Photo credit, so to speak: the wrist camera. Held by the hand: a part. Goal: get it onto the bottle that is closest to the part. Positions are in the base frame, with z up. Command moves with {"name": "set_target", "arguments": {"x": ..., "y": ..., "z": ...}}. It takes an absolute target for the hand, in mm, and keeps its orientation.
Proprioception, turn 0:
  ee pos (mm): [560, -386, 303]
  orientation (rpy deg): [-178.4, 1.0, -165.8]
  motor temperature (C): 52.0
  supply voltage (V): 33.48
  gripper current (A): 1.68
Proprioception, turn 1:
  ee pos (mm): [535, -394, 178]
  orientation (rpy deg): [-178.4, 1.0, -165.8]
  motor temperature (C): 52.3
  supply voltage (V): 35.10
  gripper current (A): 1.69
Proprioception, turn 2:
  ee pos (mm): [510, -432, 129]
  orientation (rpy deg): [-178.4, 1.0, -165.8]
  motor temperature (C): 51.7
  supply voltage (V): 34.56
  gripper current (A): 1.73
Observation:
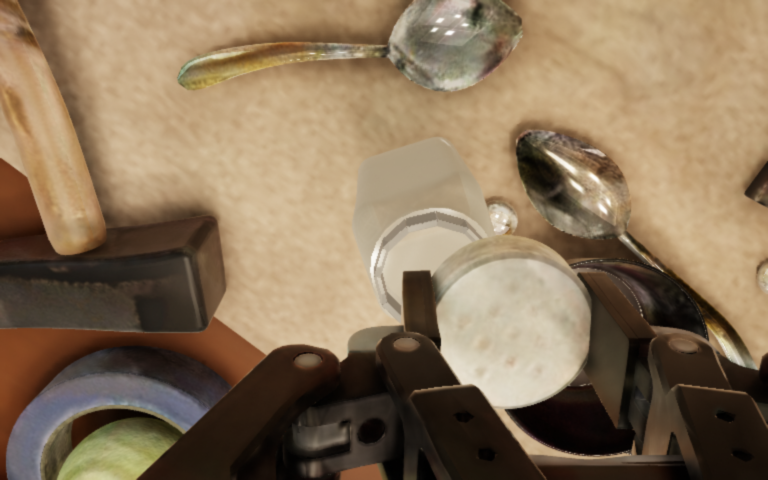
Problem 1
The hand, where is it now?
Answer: [510, -432, 129]
